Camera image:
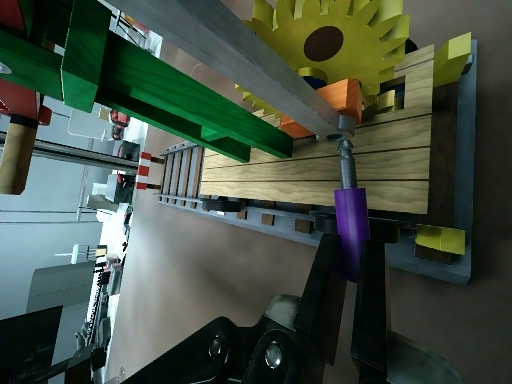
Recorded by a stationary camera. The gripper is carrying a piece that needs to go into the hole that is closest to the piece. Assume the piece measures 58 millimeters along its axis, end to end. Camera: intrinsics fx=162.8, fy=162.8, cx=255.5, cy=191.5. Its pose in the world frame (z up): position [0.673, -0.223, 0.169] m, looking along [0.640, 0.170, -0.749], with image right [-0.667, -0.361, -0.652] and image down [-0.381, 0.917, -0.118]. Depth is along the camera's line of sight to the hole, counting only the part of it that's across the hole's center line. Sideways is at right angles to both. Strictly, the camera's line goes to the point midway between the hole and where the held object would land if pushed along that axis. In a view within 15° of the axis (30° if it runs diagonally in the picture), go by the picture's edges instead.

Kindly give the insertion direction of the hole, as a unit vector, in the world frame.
[0.35, -0.94, 0.02]

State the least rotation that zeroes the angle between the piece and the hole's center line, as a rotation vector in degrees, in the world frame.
[11, 4, -6]
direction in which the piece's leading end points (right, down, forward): [-0.11, -0.99, -0.03]
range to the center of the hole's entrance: 8.2 cm

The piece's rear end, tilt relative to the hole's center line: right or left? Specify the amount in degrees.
right, 9°

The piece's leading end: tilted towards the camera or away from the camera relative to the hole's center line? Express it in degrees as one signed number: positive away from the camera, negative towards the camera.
-10

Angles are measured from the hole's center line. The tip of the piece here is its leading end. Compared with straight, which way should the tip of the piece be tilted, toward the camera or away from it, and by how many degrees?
Away from the camera, 10°

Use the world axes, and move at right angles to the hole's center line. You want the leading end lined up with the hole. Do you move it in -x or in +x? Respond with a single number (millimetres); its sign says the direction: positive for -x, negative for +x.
-4
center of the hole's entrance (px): (334, 138)
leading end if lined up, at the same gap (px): (334, 142)

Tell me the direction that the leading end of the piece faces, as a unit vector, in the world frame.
[0.43, -0.87, 0.21]
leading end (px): (344, 141)
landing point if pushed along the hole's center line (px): (345, 136)
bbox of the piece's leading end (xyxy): [337, 139, 351, 143]
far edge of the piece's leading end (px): (344, 142)
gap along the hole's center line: 2 mm

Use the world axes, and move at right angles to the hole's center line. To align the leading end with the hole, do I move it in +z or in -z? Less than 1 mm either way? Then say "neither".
neither
